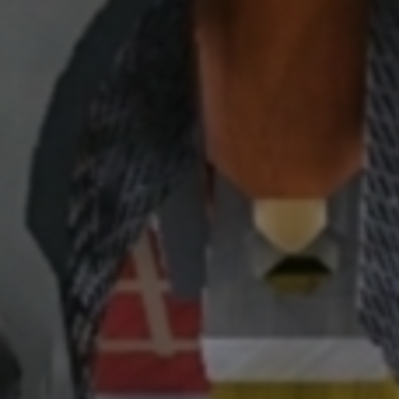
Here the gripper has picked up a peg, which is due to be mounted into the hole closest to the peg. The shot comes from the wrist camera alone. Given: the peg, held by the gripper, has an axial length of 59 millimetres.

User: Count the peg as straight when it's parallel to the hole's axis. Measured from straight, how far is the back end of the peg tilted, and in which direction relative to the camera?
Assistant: 3°, toward the camera
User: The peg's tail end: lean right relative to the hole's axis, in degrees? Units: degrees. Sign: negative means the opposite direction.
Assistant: 3
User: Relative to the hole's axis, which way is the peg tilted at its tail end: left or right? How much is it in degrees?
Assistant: Right, 3°
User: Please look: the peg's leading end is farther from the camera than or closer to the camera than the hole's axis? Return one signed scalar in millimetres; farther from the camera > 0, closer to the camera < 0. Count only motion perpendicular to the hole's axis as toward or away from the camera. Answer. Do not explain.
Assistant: -2.8
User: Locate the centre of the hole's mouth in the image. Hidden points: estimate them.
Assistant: (294, 253)
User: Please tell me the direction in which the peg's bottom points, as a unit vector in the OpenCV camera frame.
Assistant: [0.01, 0.68, 0.73]
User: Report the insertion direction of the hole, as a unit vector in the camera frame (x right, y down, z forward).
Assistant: [0.07, 0.72, 0.69]
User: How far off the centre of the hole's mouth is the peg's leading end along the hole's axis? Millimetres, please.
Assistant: 6.8 mm
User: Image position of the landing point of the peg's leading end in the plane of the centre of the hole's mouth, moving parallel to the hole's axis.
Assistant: (296, 279)
